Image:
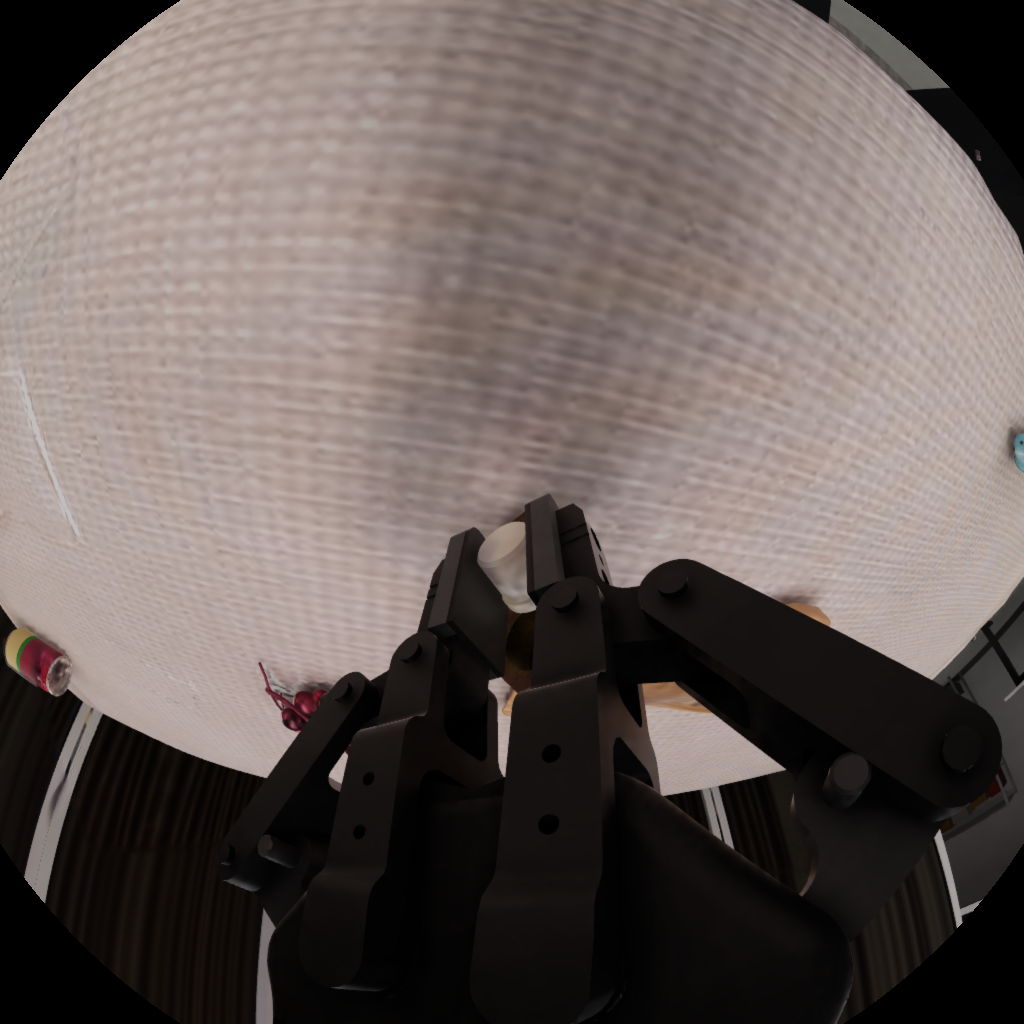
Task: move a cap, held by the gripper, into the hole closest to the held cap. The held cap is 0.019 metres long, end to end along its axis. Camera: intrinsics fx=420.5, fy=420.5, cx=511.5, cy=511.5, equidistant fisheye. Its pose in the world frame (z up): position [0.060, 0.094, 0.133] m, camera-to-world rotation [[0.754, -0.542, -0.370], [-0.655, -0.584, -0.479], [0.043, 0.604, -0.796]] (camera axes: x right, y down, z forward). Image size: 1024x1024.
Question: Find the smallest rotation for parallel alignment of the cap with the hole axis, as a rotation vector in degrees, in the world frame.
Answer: [8, 0, 13]
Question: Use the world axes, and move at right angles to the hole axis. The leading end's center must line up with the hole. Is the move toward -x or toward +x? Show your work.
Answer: Move toward the bottom of the picture ≈ 11.0 mm, along [-0.81, 0.00, 0.58]
Move further from the camera ≈ 2.1 mm, along [-0.58, 0.00, -0.81]
x: 11.0 × -0.81 + 2.1 × -0.58 = -10.1 mm
Answer: -x
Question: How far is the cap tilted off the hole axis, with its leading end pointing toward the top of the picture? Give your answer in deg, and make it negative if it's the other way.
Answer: -15
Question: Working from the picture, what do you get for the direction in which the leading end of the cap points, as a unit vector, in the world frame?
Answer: [-0.22, -0.97, 0.14]
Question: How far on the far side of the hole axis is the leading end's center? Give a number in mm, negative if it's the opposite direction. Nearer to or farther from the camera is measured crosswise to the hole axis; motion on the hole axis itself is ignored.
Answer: -2.1
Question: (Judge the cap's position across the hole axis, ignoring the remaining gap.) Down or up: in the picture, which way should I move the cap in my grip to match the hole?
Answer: down
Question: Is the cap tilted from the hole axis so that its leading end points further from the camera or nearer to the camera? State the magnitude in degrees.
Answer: 1° further
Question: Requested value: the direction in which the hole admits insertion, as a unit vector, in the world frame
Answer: [0.00, -1.00, 0.00]
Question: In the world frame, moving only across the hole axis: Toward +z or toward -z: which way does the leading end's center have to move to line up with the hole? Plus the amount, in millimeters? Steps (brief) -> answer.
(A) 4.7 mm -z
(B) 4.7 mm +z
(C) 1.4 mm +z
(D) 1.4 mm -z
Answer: Move toward the bottom of the picture ≈ 11.0 mm, along [-0.81, 0.00, 0.58]
Move further from the camera ≈ 2.1 mm, along [-0.58, 0.00, -0.81]
z: 11.0 × 0.58 + 2.1 × -0.81 = 4.7 mm
Answer: B
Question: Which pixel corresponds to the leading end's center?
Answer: [534, 589]
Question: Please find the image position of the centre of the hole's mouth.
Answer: [533, 636]
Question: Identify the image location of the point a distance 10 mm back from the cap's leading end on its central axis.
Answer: [517, 564]
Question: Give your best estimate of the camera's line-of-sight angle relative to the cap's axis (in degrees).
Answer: 54
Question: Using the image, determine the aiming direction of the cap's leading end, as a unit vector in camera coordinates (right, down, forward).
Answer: [0.48, 0.76, 0.44]
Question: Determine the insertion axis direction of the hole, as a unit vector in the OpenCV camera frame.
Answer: [0.66, 0.58, 0.48]
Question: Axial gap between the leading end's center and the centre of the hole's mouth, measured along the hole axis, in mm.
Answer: 11.7 mm
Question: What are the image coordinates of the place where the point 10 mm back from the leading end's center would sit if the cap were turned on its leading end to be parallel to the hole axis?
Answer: [510, 571]
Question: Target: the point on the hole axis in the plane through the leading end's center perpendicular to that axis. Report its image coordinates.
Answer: [507, 618]
